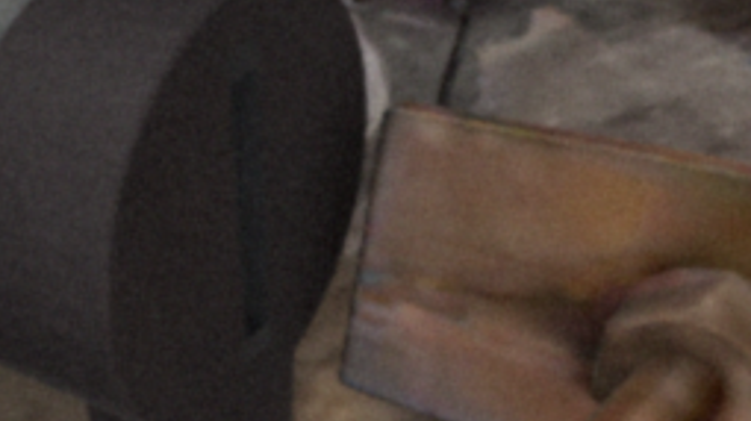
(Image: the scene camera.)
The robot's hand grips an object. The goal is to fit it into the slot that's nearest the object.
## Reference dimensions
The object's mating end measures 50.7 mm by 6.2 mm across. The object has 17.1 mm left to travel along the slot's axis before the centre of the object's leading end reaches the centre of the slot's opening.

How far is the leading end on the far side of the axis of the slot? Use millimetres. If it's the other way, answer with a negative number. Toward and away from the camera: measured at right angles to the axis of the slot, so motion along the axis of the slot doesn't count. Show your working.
Leading end at (365, 247), slot at (251, 211)
Gap along the axis ≈ 17.1 mm
Pushed straight in, it lands at (271, 224)
Its miss has a component of 22.9 px further from the camera
Scale that way ≈ 2.7 px/mm
Offset = 22.9 / 2.7 = 8.5 mm
Answer: 8.5
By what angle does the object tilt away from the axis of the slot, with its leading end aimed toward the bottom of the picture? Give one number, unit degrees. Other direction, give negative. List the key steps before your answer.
Leading end at (365, 247)
30 mm back along its center line: (561, 301)
If it were straight, that would be at (561, 296)
The difference has a component of 4.7 px toward the bottom of the picture
At about 6.73 px/mm, that's 4.7 / 6.73 = 0.7 mm
Its tail end leans asin(0.7 / 30) = 1° that way, so its leading end points toward the top of the picture
Answer: -1
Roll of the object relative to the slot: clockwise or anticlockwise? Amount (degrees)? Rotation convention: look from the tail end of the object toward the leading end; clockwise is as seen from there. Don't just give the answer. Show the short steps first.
Across its leading end, its midline runs from (344, 379) to (388, 102)
Matched to the slot, that would run from (360, 364) to (371, 114)
So it's rolled about 13° clockwise
Answer: clockwise, 13°
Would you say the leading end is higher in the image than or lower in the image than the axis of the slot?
lower
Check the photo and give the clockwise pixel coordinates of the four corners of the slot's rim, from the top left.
(231, 83), (256, 64), (268, 321), (246, 342)
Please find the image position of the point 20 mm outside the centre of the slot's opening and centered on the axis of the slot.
(364, 238)
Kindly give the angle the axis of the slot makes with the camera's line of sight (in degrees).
63°
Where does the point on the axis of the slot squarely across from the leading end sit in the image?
(347, 234)
